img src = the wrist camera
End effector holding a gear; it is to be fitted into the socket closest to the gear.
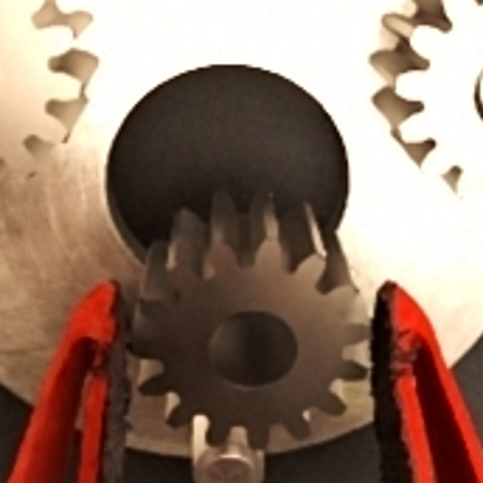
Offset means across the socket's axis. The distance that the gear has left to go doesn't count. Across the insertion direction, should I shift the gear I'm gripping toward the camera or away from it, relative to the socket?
I should shift it toward the camera.
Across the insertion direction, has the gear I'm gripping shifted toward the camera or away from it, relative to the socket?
It has shifted away from the camera.
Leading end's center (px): (247, 285)
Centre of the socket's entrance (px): (229, 184)
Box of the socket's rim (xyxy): [106, 62, 350, 293]
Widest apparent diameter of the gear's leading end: 209 px
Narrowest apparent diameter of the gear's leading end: 187 px
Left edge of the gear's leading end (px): (142, 296)
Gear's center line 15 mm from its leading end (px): (250, 321)
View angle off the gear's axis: 26°
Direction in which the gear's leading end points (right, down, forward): [-0.07, -0.36, 0.93]
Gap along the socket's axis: 11 mm
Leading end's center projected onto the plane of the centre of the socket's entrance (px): (245, 263)
